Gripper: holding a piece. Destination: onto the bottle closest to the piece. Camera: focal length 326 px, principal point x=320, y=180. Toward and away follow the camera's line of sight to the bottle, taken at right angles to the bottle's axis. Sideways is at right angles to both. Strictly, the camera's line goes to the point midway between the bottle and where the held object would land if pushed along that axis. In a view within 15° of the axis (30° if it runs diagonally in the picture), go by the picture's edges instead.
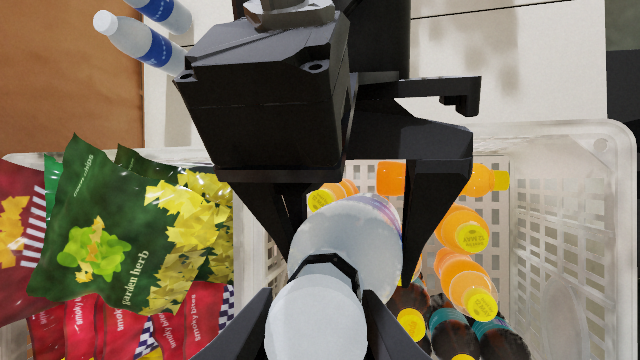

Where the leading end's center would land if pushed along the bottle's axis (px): x=319, y=314

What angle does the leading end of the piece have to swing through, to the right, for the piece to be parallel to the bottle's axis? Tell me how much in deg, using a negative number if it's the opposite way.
+12

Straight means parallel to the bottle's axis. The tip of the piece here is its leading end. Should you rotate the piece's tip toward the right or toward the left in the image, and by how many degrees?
Toward the right, 12°

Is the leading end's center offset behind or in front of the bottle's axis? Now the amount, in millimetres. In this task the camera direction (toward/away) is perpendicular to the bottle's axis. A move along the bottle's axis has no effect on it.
Behind, 6.2 mm

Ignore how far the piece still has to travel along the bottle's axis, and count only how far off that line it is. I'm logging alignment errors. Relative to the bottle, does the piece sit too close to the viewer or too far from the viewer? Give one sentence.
It sits too far from the viewer.
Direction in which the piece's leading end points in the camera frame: [0.01, -0.04, 1.00]
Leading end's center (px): x=316, y=320
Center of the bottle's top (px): x=322, y=294
